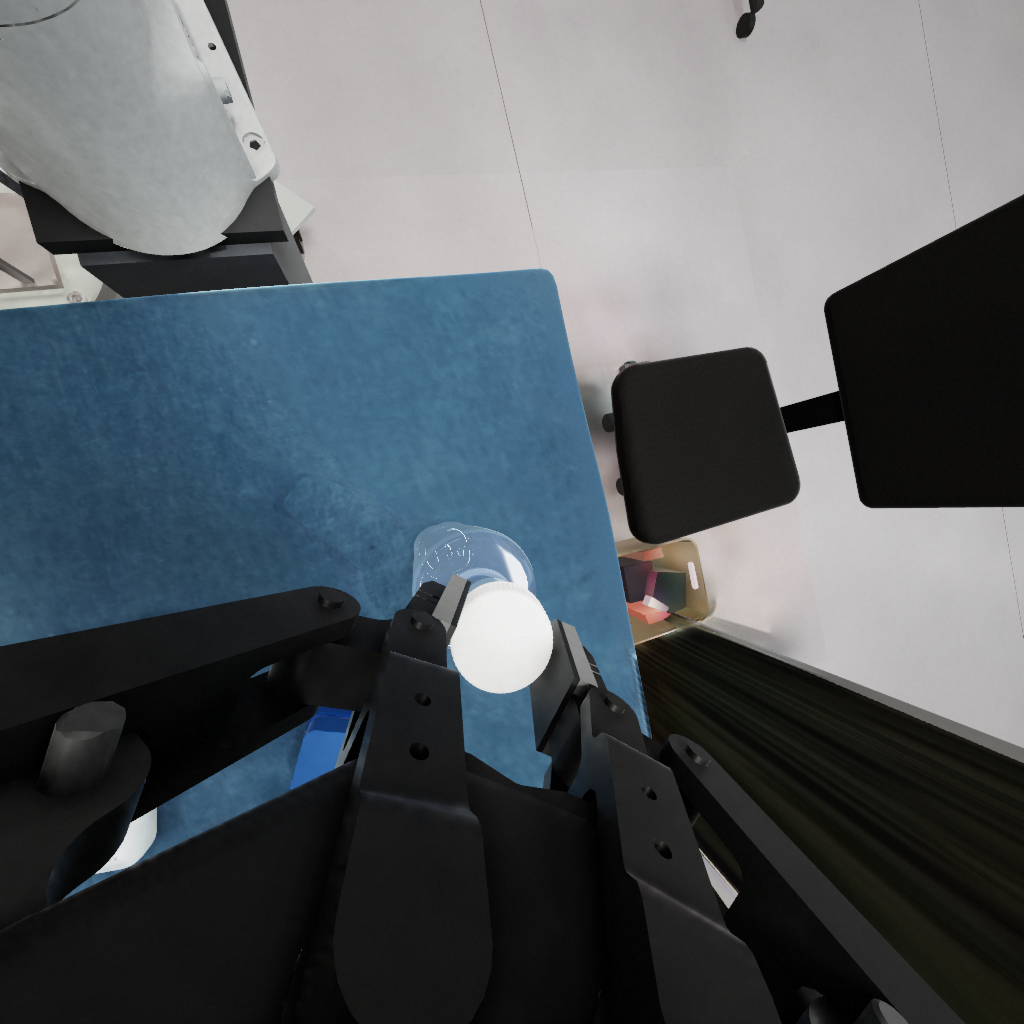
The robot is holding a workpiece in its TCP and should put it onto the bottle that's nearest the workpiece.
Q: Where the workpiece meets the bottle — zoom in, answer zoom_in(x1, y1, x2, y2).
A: zoom_in(380, 520, 570, 710)
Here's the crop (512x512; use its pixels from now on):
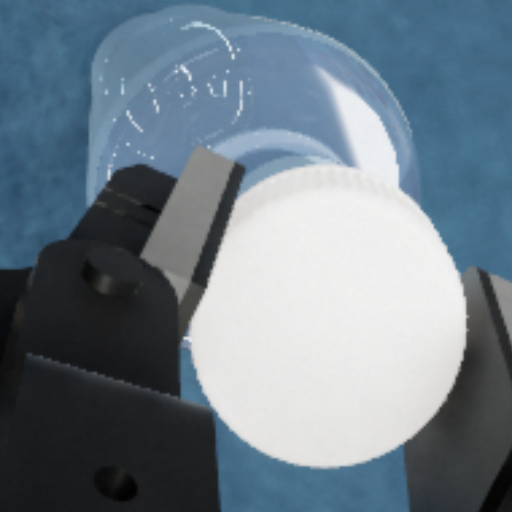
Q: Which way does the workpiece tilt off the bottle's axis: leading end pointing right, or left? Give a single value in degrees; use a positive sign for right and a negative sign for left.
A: 10
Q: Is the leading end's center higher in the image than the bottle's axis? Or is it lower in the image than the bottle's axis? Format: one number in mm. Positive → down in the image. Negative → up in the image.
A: -0.3
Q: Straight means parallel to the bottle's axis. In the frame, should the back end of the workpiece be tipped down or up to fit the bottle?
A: down
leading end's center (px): [323, 294]
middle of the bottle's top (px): [270, 230]
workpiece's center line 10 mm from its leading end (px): [327, 316]
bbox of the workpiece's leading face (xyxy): [194, 165, 449, 424]
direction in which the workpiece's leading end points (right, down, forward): [-0.08, 0.05, 1.00]
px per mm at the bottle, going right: 6.3
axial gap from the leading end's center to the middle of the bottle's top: 35.4 mm
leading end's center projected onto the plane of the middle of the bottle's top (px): [273, 228]
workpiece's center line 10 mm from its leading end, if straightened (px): [342, 319]
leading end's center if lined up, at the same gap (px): [319, 297]
